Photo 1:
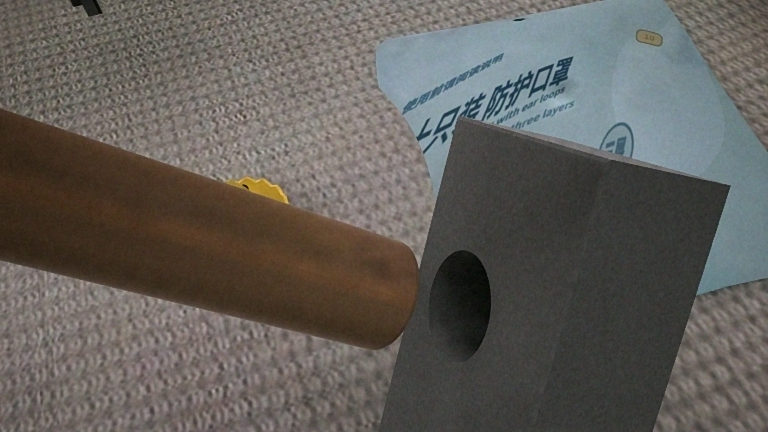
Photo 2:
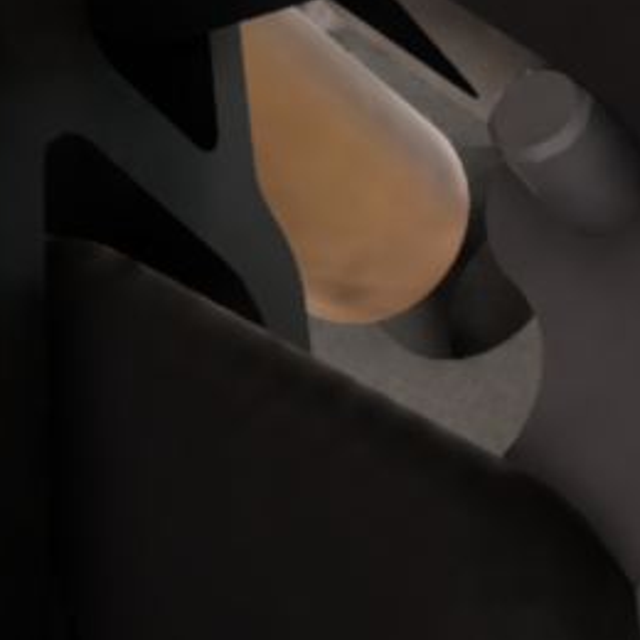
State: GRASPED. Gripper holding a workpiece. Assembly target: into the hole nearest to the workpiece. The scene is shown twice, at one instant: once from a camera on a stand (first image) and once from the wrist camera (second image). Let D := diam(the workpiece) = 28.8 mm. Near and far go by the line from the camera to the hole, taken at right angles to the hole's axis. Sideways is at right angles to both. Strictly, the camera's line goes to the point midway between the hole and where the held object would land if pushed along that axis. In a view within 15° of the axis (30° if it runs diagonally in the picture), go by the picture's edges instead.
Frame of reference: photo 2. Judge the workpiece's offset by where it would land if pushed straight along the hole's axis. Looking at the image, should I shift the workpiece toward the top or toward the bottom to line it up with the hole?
Shift it toward the top of the image.
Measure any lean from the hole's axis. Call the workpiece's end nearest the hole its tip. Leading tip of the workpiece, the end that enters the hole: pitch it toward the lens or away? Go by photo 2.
Toward the lens
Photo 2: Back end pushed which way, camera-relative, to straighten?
Away from the camera.
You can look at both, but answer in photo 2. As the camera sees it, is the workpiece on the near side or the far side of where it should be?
the near side
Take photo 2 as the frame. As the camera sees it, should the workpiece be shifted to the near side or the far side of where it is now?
the far side
